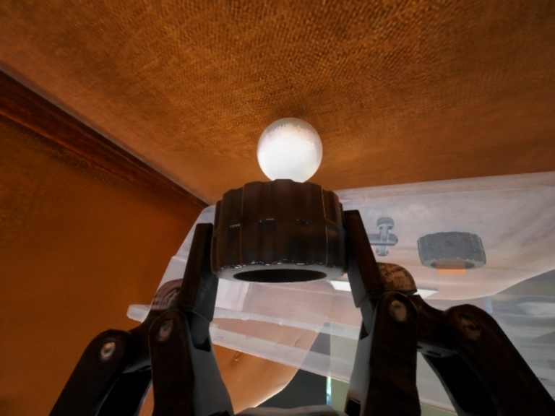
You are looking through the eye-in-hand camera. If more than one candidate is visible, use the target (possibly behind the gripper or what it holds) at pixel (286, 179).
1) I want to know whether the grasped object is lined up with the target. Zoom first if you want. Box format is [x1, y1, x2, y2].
[200, 140, 390, 330]
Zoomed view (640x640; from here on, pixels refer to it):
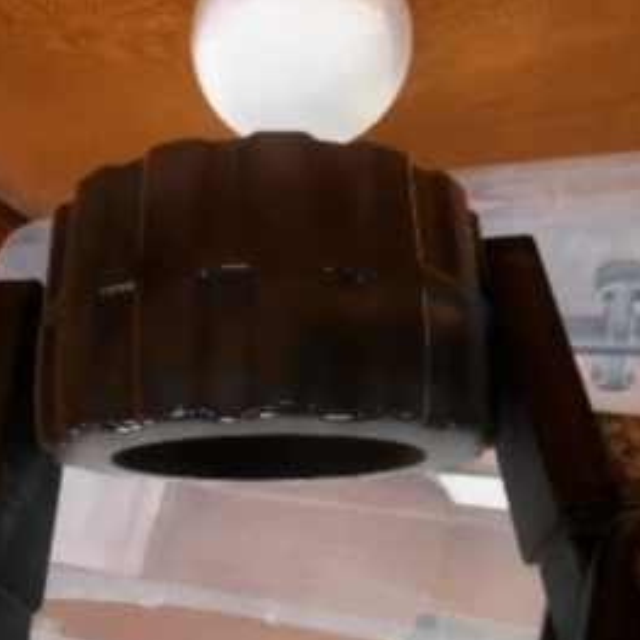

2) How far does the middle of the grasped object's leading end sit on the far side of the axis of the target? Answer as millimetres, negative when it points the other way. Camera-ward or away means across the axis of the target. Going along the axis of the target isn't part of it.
3

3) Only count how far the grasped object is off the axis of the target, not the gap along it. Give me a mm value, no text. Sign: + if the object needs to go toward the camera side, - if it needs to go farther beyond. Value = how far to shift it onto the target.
3

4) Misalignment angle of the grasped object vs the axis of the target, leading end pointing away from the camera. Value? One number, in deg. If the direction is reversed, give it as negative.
0.2

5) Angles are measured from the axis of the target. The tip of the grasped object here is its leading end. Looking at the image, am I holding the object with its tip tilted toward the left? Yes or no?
Yes

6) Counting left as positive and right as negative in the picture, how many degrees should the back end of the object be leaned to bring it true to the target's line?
6.1°

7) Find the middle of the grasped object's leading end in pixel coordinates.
[265, 241]

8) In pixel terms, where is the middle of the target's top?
[291, 132]

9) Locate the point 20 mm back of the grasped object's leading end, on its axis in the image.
[267, 373]

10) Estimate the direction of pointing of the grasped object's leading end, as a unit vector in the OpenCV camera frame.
[-0.01, -0.90, 0.44]

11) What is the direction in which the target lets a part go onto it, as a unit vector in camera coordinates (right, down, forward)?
[0.10, -0.90, 0.44]

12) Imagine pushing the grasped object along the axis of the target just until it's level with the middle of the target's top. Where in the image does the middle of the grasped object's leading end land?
[275, 140]
